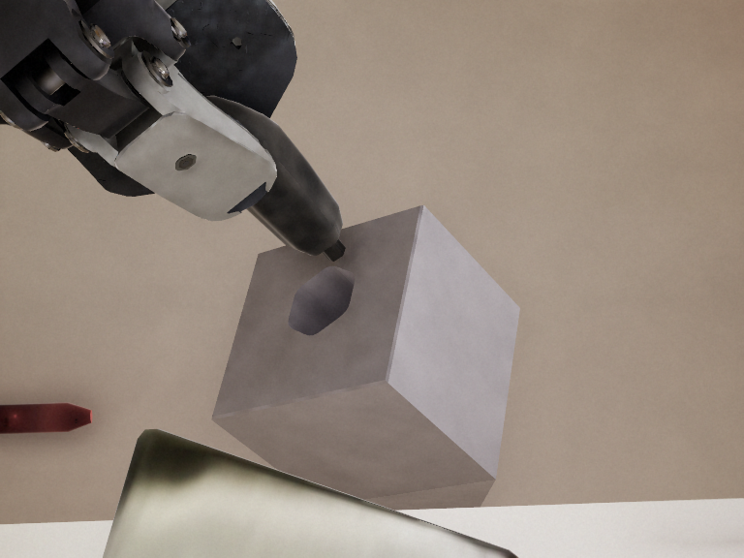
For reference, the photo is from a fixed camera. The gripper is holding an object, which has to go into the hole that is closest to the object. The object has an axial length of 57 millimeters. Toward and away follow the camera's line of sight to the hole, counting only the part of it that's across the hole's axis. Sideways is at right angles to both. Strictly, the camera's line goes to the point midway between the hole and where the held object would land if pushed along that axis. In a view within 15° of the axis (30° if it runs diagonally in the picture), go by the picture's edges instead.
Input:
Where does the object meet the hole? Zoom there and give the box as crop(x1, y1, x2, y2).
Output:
crop(220, 110, 500, 390)
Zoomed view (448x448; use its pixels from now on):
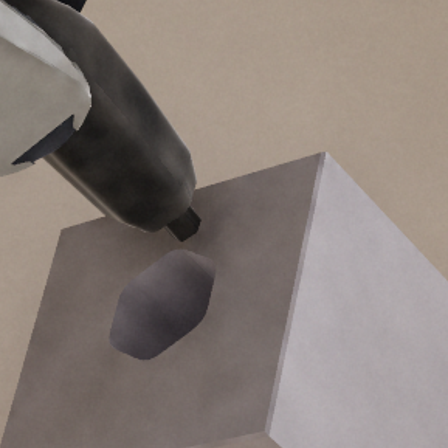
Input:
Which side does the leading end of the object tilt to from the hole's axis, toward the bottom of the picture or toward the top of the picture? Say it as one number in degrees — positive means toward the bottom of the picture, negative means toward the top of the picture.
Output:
4
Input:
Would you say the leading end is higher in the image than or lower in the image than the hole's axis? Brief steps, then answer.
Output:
Leading end at [186, 227], hole at [162, 303]
Gap along the axis ≈ 2.7 mm
Pushed straight in, it lands at [196, 237]
Its miss has a component of 71.9 px toward the top of the picture
Scale that way ≈ 6.31 px/mm
Offset = 71.9 / 6.31 = 11.4 mm
=> Higher
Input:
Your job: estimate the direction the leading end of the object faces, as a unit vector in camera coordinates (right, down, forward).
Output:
[0.52, 0.60, 0.61]
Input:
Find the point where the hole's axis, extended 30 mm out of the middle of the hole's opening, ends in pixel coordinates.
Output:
[42, 194]
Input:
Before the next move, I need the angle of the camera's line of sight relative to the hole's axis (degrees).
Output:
53°
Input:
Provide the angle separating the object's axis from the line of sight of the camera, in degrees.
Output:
54°
